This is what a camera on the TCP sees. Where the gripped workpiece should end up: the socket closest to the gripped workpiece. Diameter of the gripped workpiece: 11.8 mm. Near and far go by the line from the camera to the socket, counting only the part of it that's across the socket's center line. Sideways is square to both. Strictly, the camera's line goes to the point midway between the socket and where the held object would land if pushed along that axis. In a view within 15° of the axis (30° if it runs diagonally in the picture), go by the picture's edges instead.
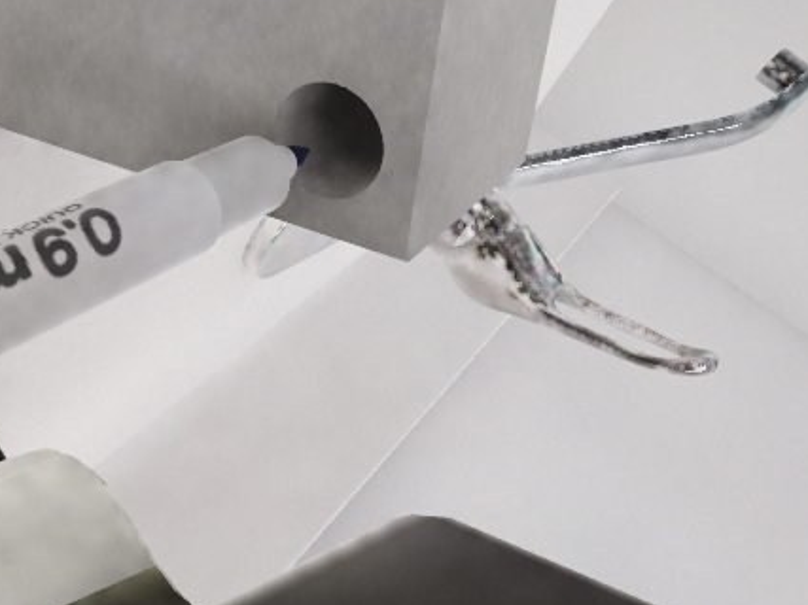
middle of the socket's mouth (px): (327, 141)
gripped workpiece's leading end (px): (307, 150)
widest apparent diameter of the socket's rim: 122 px
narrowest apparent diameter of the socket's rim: 104 px
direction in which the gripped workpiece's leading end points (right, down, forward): [0.62, -0.27, 0.74]
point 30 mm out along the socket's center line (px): (207, 212)
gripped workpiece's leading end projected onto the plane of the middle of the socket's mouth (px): (316, 144)
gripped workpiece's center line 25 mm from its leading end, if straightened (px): (207, 209)

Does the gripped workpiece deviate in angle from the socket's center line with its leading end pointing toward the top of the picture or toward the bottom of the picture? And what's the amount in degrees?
3° down

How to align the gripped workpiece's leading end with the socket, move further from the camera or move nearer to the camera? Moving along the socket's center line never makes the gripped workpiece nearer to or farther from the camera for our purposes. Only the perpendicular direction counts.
nearer

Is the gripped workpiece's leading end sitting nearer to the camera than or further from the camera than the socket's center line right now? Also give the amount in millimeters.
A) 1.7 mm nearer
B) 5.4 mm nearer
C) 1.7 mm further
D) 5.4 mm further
C
